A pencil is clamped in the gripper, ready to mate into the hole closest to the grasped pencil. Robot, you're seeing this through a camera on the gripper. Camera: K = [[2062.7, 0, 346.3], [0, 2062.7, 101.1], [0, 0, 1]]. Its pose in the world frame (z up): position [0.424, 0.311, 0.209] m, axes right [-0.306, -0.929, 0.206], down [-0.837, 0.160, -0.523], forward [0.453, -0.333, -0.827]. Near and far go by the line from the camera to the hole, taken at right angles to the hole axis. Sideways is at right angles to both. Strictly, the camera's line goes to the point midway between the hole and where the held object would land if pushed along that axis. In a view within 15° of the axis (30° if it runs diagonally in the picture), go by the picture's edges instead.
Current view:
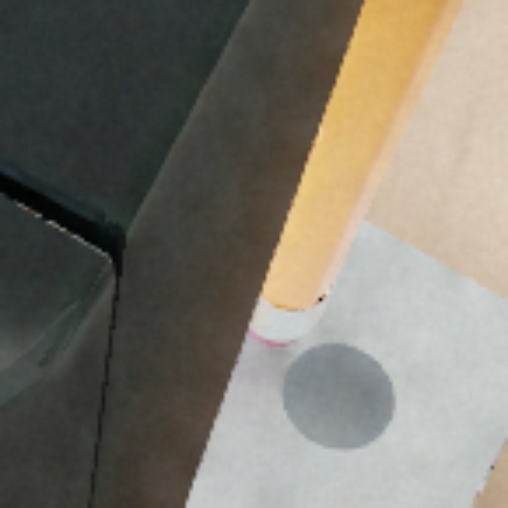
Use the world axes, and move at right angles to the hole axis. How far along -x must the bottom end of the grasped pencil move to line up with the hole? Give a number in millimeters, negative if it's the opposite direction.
+8.2
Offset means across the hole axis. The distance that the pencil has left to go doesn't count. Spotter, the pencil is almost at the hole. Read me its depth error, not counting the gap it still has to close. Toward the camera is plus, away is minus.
-3.4 mm
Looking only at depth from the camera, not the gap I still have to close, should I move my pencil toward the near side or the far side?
Toward the near side.
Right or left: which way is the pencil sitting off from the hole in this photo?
left
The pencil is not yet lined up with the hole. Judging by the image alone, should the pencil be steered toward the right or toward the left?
Toward the right
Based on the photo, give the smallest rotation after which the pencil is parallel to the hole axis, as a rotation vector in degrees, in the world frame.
[9, 12, 0]
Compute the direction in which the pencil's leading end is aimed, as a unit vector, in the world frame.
[0.20, -0.16, -0.97]
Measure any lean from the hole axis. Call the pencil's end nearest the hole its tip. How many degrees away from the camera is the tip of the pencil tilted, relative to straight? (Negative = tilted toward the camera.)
15°
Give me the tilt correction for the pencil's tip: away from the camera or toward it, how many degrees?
Toward the camera, 15°
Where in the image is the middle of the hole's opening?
[338, 396]
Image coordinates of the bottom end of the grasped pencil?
[275, 314]
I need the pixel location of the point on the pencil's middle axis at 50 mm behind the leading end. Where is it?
[332, 162]
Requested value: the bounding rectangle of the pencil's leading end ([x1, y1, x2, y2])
[240, 279, 310, 348]
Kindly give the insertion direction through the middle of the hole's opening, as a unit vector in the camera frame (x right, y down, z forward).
[-0.21, 0.52, 0.83]
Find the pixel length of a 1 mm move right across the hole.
10.6
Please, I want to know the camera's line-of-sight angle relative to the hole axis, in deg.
27°
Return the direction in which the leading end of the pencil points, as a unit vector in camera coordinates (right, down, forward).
[-0.11, 0.31, 0.94]
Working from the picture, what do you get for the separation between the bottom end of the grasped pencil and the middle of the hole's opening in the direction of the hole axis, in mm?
3.3 mm
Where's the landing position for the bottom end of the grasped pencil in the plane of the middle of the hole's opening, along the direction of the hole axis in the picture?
[269, 329]
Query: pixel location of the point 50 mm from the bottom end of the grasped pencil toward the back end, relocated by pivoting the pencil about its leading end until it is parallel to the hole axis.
[394, 20]
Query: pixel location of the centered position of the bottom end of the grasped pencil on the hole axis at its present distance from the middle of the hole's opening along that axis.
[345, 381]
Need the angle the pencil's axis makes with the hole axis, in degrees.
15°
